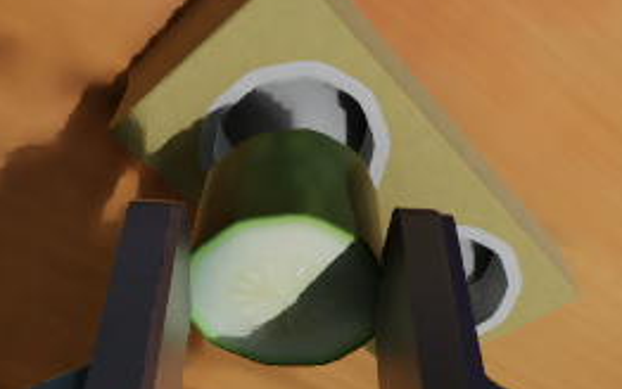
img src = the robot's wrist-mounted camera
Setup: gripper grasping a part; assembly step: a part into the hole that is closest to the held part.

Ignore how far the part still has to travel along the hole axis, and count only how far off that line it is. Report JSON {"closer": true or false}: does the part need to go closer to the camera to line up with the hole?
{"closer": false}
